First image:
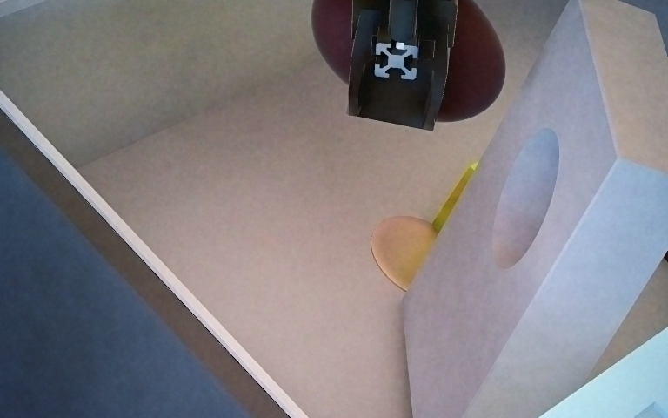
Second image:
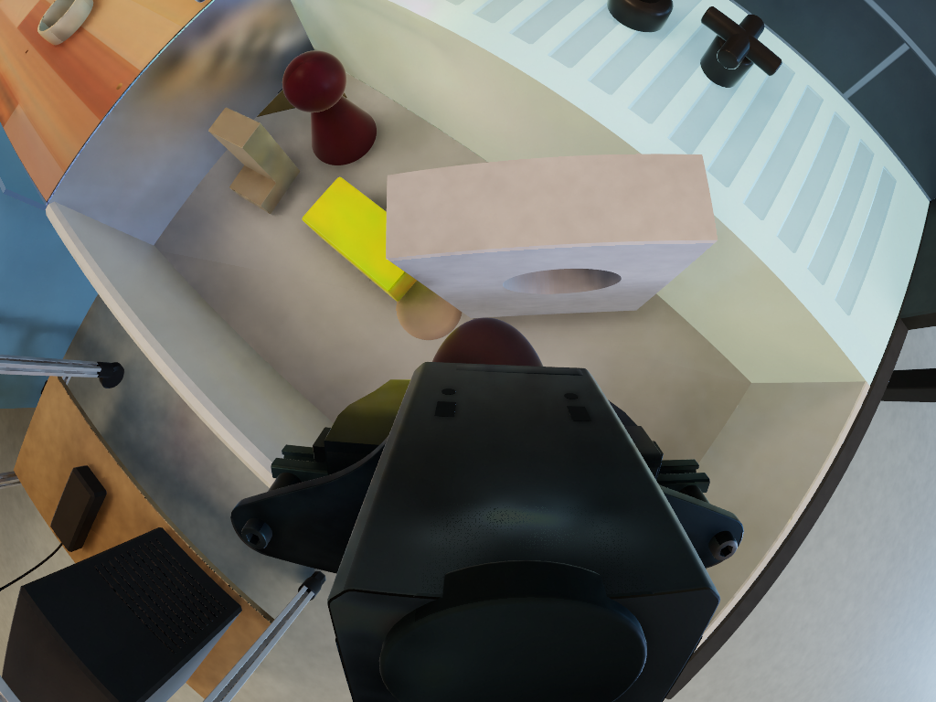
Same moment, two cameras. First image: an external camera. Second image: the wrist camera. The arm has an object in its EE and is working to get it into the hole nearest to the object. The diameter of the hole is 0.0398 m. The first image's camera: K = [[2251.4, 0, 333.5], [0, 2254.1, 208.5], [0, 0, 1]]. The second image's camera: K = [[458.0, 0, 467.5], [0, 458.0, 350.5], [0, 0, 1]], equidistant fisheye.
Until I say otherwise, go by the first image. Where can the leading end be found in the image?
(493, 94)
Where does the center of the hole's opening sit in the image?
(525, 198)
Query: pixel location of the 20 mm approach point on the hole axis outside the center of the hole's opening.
(457, 175)
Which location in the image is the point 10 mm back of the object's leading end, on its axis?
(465, 76)
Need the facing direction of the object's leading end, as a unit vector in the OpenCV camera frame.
[0.78, 0.46, 0.41]
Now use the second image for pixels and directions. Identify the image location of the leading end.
(484, 320)
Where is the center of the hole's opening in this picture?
(562, 282)
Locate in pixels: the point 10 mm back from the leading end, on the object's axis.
(485, 351)
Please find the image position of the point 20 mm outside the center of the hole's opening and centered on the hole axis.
(565, 342)
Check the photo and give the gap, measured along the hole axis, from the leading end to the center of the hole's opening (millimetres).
13.2 mm
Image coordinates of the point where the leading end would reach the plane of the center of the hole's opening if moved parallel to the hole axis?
(482, 278)
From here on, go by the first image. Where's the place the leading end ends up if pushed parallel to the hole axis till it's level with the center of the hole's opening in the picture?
(536, 109)
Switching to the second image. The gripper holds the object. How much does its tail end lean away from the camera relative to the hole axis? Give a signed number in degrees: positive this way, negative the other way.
-15
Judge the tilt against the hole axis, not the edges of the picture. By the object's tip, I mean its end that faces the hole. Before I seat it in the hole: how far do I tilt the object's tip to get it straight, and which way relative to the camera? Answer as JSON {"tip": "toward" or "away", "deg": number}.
{"tip": "toward", "deg": 15}
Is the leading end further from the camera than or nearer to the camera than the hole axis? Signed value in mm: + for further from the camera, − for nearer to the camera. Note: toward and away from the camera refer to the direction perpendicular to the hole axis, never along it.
-11.9
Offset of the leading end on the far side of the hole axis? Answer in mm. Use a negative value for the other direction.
-11.9
